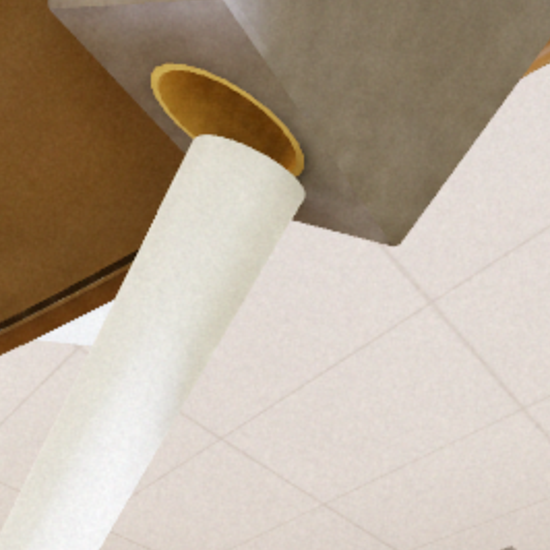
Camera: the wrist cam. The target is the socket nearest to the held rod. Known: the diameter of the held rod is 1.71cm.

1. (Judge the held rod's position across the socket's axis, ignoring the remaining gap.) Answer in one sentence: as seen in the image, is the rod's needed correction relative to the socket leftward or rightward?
Its needed correction is leftward.
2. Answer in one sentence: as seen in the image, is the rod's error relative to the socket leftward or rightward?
Its error is rightward.
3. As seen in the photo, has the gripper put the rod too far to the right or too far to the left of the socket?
It has put it too far to the right.
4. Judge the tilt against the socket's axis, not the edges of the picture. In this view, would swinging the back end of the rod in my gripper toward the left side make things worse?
No
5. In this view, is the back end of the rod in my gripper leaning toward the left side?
No
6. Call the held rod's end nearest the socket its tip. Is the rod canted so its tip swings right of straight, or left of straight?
Left
